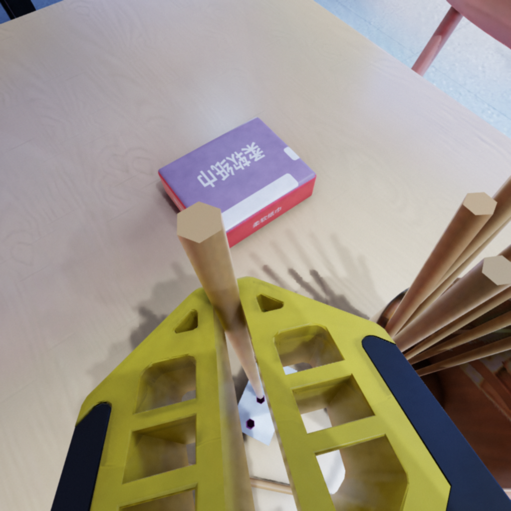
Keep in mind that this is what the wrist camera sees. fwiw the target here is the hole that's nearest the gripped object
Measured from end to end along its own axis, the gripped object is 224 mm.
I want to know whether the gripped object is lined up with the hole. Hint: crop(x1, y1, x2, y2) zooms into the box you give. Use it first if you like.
crop(220, 350, 320, 450)
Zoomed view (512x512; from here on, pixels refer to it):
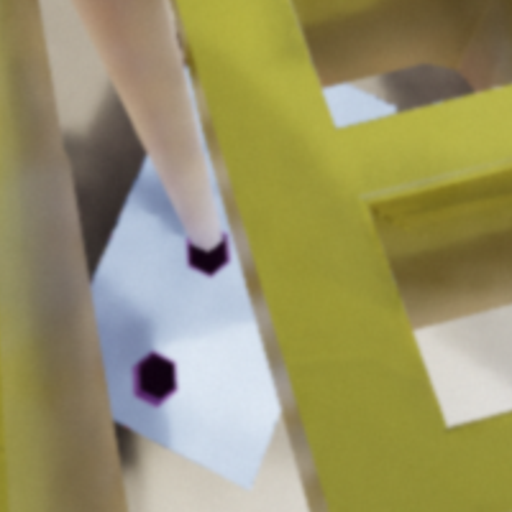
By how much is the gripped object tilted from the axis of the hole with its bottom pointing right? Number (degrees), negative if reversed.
3
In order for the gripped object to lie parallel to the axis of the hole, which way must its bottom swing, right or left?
Left
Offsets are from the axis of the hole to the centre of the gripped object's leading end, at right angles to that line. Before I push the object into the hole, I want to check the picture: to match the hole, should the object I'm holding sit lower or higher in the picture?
lower
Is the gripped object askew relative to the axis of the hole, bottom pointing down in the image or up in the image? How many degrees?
Down, 4°
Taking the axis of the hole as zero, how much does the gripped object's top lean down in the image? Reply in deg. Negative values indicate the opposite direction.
-4
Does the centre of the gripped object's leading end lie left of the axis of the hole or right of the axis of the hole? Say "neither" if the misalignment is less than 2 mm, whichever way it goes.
neither
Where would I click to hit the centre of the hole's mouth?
(208, 250)
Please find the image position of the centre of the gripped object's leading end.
(206, 234)
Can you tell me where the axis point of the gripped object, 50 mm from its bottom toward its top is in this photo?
(188, 183)
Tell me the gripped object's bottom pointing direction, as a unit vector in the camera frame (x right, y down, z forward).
[0.05, 0.48, 0.87]
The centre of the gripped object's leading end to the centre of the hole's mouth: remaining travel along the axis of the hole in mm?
Can't tell exactly when looking along the axis: about 0 to 23 mm. A look from the side would help.
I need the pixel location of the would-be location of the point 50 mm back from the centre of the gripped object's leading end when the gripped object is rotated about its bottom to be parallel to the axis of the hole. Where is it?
(208, 214)
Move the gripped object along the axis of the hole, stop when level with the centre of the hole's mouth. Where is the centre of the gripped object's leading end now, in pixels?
(206, 234)
